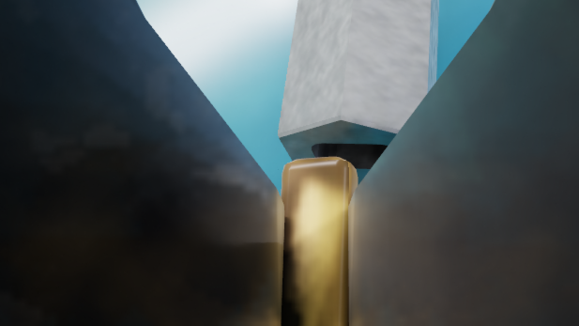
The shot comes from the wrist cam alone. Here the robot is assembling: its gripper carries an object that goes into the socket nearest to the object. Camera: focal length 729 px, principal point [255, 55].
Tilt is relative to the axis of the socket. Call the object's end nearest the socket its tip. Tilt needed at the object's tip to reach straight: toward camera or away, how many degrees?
Away, 3.2°
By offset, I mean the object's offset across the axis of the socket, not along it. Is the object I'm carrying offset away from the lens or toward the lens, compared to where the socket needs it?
It's offset toward the lens.
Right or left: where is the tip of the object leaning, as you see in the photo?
left
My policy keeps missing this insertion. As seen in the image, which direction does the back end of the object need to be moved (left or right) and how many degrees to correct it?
Left, 4.6 degrees
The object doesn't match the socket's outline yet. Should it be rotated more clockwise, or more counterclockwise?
It should be rotated more clockwise.
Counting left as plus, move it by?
-5 mm
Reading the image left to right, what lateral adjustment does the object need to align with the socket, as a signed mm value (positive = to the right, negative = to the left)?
+5 mm
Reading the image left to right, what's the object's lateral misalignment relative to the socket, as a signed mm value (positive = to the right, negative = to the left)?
-5 mm
